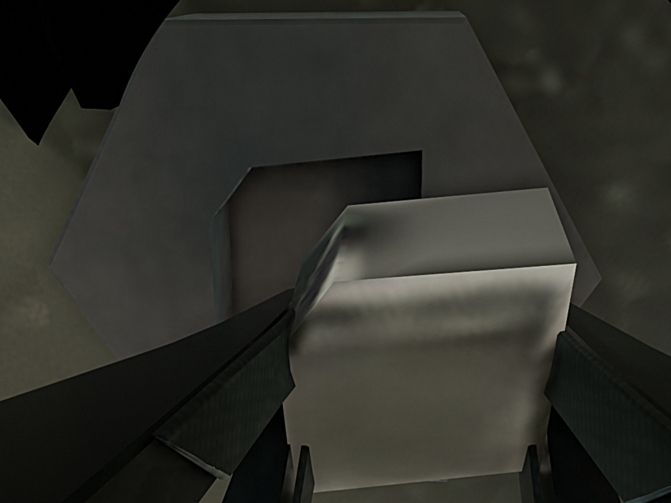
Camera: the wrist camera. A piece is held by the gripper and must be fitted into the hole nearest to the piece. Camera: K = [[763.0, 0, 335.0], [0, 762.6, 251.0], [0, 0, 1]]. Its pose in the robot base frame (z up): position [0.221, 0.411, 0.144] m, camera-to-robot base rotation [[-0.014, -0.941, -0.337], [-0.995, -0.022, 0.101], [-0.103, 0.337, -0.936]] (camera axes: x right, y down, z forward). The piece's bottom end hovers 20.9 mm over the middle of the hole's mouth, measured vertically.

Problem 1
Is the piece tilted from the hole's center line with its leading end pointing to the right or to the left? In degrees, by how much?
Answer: 2° left
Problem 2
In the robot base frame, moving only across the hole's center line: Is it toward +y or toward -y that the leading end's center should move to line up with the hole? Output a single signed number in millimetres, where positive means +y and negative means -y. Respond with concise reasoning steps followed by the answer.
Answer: Move to the right ≈ -16.8 mm, along [-0.17, -0.98, 0.00]
Move further from the camera ≈ 5.3 mm, along [-0.98, 0.17, 0.00]
y: -16.8 × -0.98 + 5.3 × 0.17 = 17.4 mm
Answer: 17.4
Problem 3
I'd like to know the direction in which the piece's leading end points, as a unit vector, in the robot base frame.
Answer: [0.15, 0.01, -0.99]
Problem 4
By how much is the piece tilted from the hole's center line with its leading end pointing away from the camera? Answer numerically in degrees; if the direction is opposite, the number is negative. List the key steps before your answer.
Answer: If it were straight, the piece would be seen about 24° from end-on
It's seen about 33° from end-on
Its tail end leans 33 - 24 = 9° further from the camera, so its leading end points nearer to the camera
Answer: -9
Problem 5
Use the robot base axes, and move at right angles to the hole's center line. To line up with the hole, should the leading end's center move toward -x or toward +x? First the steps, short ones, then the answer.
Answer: Move to the right ≈ -16.8 mm, along [-0.17, -0.98, 0.00]
Move further from the camera ≈ 5.3 mm, along [-0.98, 0.17, 0.00]
x: -16.8 × -0.17 + 5.3 × -0.98 = -2.3 mm
Answer: -x
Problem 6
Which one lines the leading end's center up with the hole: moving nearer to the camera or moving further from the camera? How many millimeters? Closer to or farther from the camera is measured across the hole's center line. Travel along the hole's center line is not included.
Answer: 5.3 mm further
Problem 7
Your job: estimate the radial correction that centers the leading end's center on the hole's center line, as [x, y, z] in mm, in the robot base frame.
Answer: [-2.3, 17.5, 0.0]
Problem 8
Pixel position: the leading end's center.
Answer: x=415, y=314
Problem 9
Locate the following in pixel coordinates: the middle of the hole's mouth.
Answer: x=313, y=272
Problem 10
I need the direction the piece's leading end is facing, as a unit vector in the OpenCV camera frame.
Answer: [0.09, -0.47, 0.88]
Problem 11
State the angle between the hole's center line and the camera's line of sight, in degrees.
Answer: 23
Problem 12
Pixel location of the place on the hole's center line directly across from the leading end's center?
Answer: x=295, y=324
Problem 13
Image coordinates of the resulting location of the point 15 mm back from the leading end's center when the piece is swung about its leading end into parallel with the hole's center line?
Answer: x=415, y=364
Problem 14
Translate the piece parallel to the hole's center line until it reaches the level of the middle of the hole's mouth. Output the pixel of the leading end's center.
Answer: x=416, y=262
